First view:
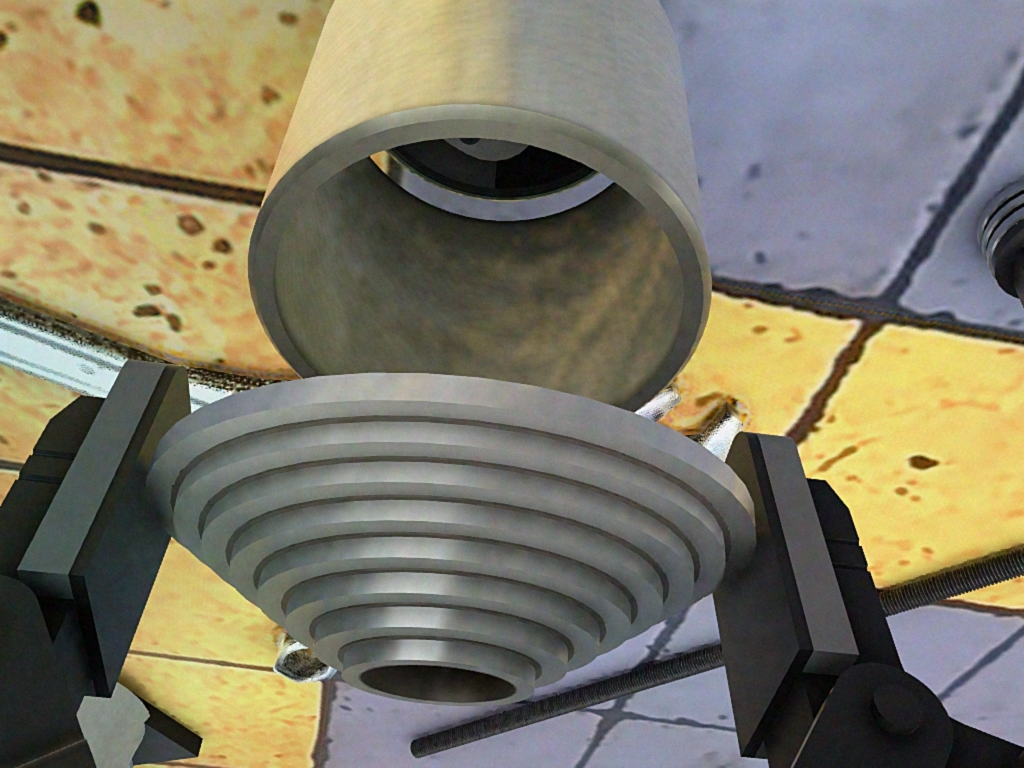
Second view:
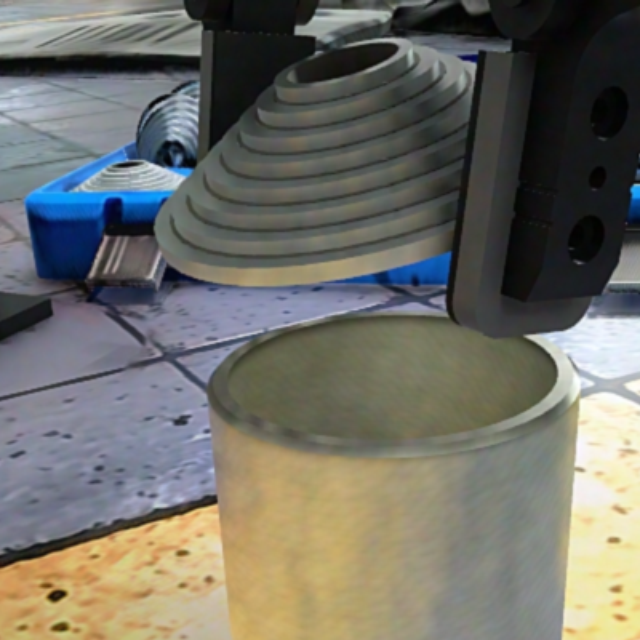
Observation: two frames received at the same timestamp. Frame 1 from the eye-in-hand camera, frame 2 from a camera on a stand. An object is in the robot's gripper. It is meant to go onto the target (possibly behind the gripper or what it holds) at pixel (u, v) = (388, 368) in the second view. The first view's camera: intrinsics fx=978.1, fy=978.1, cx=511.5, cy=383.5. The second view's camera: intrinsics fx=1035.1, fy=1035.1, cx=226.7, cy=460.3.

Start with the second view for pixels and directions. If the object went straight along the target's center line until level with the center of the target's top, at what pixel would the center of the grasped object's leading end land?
x=371, y=372

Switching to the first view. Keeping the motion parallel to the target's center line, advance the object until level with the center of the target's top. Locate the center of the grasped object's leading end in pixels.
x=473, y=328

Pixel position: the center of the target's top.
x=478, y=312

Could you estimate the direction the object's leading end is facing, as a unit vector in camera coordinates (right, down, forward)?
[0.06, -0.87, 0.50]

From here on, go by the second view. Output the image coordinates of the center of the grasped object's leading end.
x=367, y=185

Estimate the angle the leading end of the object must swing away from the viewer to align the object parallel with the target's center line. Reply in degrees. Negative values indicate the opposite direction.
-8

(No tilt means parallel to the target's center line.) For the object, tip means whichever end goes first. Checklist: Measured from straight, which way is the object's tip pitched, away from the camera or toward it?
The tip is pitched 8° away from the camera.

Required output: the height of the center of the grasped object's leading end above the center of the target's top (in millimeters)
34.9 mm

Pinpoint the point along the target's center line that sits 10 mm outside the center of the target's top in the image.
x=387, y=318

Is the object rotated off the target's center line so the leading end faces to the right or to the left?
right

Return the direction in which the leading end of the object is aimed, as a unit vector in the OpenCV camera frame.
[0.27, 0.81, 0.53]

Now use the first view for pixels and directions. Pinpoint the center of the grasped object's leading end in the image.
x=454, y=518

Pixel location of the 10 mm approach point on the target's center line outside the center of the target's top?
x=474, y=360

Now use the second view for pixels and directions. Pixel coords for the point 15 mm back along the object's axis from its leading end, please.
x=349, y=99

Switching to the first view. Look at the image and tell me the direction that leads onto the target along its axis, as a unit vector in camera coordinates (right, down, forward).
[0.04, -0.74, 0.67]

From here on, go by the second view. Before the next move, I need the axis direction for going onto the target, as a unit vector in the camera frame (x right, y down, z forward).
[0.08, 0.89, 0.45]

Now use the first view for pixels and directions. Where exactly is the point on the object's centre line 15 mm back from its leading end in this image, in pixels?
x=443, y=634

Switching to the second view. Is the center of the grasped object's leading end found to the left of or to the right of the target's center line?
left

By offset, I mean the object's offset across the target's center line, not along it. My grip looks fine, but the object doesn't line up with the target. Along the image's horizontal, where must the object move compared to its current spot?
To the right of it.

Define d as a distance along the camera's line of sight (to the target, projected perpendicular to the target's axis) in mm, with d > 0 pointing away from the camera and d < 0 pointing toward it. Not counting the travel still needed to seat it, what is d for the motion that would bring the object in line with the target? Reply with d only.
1.7

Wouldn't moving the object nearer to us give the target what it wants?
No

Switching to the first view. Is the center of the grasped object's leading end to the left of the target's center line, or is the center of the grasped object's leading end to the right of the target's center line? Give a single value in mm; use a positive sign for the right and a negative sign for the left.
-0.5

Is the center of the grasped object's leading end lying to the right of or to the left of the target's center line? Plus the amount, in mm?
left, 0.5 mm
